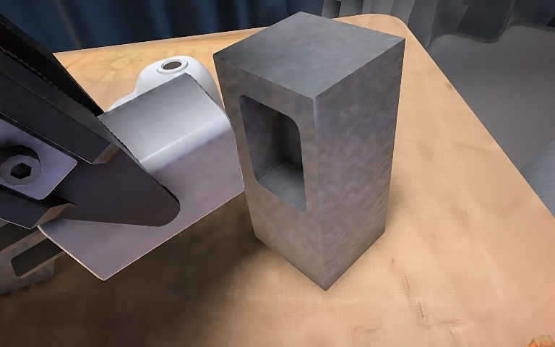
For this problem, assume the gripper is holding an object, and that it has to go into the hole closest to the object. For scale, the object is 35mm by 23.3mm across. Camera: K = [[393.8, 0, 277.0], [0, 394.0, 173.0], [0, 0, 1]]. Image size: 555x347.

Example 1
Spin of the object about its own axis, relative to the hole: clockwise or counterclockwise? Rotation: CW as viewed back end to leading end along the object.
Clockwise

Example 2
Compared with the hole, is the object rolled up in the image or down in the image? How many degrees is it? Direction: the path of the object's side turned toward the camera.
Down, 14 degrees

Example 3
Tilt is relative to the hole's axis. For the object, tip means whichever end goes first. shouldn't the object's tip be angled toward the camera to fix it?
no

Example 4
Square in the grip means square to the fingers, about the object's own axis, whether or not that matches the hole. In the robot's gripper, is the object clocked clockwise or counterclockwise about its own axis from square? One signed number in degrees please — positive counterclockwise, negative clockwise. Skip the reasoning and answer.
-13

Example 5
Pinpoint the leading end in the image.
(219, 134)

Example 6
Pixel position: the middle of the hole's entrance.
(273, 156)

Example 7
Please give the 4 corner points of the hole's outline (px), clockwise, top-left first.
(236, 91), (298, 121), (307, 216), (255, 181)

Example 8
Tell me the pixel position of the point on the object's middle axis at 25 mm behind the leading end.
(140, 180)

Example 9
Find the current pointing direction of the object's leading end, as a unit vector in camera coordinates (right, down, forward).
[0.80, -0.52, 0.31]

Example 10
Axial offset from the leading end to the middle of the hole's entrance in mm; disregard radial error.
12.4 mm

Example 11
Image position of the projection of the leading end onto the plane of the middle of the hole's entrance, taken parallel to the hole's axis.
(251, 115)
